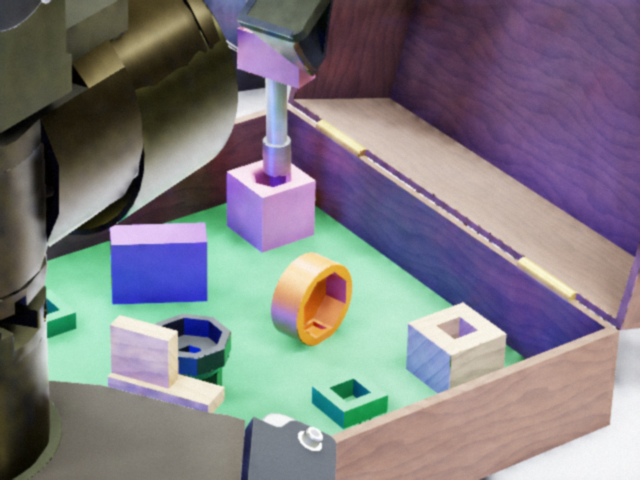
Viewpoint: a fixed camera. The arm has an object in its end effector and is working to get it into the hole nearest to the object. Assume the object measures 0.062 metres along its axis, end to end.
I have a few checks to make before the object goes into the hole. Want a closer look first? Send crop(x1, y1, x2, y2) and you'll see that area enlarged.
crop(180, 70, 340, 230)
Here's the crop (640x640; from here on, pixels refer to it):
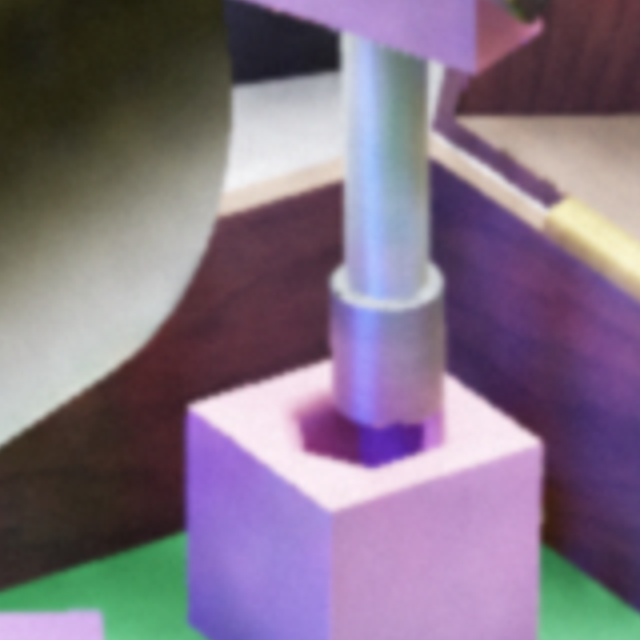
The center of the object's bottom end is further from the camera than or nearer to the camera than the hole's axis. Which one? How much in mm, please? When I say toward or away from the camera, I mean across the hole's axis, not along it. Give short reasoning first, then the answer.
Bottom at [388, 400], hole at [364, 423]
Gap along the axis ≈ 1.0 mm
Pushed straight in, it lands at [388, 409]
Its miss has a component of 14.2 px further from the camera
Scale that way ≈ 4.82 px/mm
Offset = 14.2 / 4.82 = 2.9 mm
=> 2.9 mm further
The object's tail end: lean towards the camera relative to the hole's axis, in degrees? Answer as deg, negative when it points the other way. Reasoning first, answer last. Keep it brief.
If it were straight, the object would be seen about 61° from end-on
It's seen about 60° from end-on
Its tail end leans 61 - 60 = 1° nearer to the camera, so its bottom points further from the camera
=> 1
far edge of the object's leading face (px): [388, 372]
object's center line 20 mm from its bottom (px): [386, 226]
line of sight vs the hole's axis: 61 deg
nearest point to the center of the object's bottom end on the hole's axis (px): [364, 414]
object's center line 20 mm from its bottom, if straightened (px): [391, 225]
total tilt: 2 deg
